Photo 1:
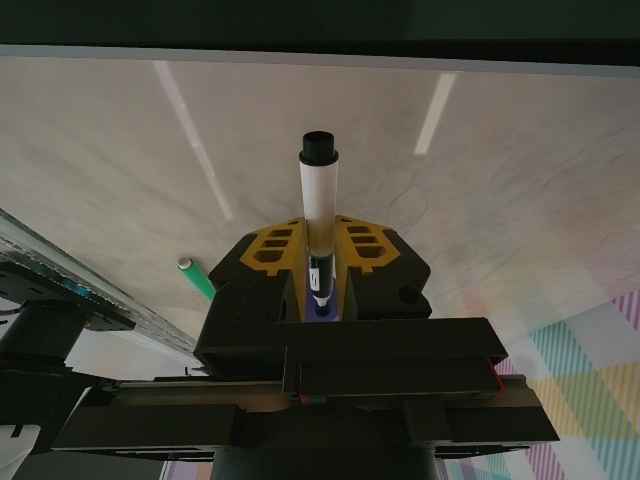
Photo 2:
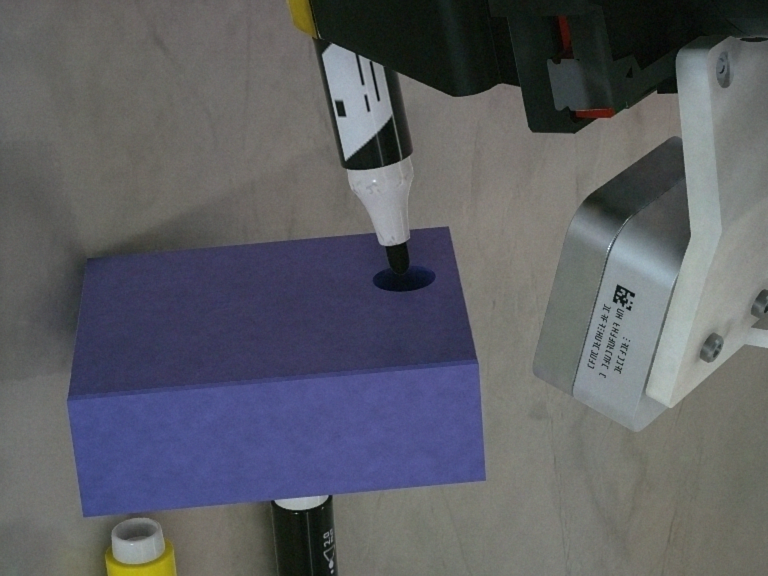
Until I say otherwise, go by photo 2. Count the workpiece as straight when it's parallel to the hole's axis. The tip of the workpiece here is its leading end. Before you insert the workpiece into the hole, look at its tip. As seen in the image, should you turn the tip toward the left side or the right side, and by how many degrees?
The left side, 7 degrees
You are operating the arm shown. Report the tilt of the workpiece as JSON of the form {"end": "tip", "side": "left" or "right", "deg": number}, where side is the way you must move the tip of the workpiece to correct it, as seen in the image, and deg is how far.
{"end": "tip", "side": "left", "deg": 7}
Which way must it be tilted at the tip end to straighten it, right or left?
left
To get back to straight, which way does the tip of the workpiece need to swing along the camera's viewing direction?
Away from the camera
